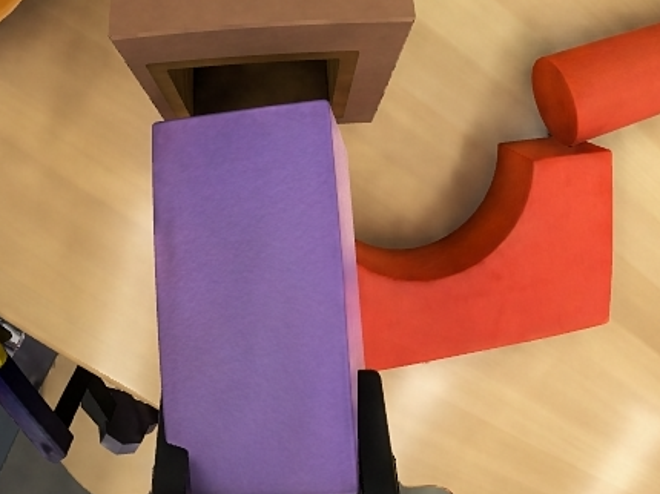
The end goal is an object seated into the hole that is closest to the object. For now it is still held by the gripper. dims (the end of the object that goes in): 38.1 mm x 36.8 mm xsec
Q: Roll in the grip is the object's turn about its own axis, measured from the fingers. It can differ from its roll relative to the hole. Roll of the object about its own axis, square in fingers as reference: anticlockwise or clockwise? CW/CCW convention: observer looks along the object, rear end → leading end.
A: anticlockwise
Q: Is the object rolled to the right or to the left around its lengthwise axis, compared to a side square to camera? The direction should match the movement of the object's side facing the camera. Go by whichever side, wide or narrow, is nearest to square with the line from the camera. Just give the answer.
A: left
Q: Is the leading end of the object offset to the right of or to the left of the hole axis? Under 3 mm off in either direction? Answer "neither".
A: neither
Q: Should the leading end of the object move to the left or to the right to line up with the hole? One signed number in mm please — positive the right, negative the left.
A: 0.3
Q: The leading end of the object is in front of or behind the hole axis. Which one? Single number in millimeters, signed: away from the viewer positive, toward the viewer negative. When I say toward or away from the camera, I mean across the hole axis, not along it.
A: -7.1
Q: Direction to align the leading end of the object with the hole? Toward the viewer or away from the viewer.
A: away
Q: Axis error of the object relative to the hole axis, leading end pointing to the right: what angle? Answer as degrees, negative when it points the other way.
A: 0
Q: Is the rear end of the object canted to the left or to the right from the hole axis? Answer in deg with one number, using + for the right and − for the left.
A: 0
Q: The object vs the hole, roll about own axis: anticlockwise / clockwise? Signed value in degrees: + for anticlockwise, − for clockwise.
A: 10
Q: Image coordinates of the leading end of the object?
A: (258, 135)
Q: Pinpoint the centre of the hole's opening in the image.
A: (257, 94)
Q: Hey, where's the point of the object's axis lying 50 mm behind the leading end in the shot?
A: (273, 360)
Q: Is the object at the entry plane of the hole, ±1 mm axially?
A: no
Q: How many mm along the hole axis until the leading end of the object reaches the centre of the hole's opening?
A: 12.6 mm
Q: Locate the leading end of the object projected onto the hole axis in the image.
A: (260, 143)
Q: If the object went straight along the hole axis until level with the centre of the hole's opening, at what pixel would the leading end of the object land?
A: (256, 83)
